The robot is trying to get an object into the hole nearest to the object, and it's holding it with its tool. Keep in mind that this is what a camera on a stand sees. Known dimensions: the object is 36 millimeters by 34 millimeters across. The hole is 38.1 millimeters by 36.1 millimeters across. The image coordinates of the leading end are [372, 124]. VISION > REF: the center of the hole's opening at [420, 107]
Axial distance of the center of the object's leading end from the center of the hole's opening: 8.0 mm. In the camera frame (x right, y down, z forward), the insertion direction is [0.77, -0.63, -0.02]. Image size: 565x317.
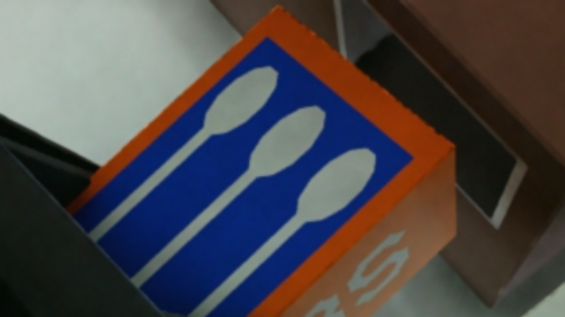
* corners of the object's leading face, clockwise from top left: [277, 3], [457, 146], [457, 234], [309, 108]
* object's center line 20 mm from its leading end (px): [281, 209]
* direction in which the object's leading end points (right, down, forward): [0.73, -0.68, 0.06]
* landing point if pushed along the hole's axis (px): [411, 92]
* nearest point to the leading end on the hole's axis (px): [381, 138]
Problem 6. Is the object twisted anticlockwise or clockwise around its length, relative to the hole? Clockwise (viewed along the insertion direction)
anticlockwise
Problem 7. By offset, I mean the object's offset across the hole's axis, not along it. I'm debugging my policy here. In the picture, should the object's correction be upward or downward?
Downward
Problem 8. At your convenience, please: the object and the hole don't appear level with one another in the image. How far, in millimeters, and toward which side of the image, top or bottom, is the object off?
Toward the top, 2.7 mm
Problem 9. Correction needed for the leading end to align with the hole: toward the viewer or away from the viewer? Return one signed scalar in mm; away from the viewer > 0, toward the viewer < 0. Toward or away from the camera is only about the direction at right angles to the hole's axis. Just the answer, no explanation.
1.8
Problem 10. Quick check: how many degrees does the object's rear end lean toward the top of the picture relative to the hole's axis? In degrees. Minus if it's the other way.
-4
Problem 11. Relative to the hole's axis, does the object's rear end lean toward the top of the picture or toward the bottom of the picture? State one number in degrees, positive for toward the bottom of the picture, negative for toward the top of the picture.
4
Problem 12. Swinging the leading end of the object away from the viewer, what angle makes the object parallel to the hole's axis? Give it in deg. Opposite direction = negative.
-4
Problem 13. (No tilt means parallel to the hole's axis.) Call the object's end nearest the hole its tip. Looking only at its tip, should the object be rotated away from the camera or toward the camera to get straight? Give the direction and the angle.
Toward the camera, 4°
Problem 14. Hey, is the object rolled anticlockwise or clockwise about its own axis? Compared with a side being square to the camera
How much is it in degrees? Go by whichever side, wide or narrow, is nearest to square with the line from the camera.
23° anticlockwise
